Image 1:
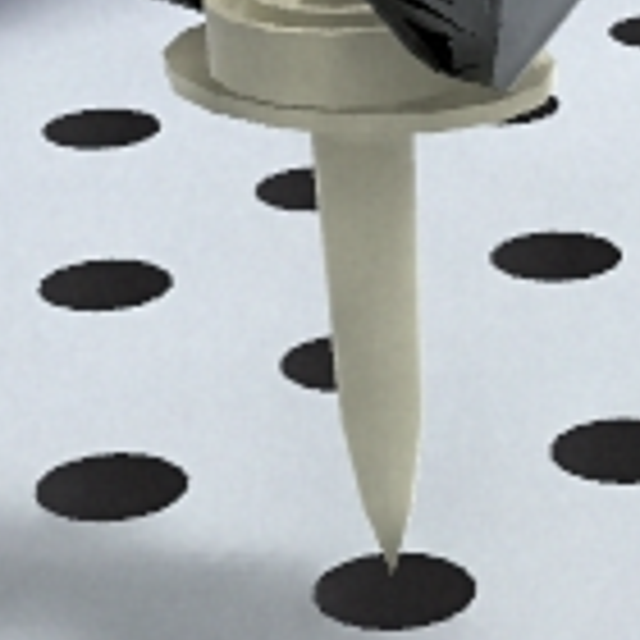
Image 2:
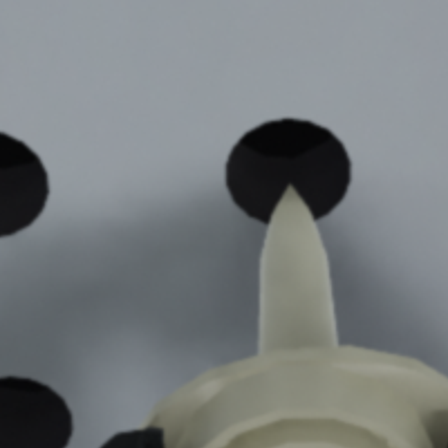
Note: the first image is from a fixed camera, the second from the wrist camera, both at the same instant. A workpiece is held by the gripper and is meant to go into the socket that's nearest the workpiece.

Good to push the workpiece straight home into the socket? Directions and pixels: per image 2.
Yes. It's lined up and straight, so push it straight in.
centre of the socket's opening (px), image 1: (394, 590)
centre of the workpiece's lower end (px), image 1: (392, 575)
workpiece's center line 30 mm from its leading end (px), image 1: (361, 118)
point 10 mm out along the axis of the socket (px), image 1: (388, 445)
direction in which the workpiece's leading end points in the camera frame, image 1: [0.04, 0.88, 0.48]
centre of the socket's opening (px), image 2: (288, 173)
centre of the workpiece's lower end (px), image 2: (290, 183)
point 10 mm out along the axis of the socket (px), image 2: (293, 241)
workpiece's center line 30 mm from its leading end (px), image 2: (302, 428)
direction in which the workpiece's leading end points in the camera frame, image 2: [-0.03, -0.51, 0.86]
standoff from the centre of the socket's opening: 1.2 mm
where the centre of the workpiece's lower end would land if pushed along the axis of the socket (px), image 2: (289, 175)
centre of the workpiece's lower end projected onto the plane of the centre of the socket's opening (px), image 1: (393, 592)
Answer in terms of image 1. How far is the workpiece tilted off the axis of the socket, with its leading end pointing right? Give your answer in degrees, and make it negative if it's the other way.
1
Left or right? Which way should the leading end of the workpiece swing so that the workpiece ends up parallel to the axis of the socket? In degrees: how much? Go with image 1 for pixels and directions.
left, 1 degree
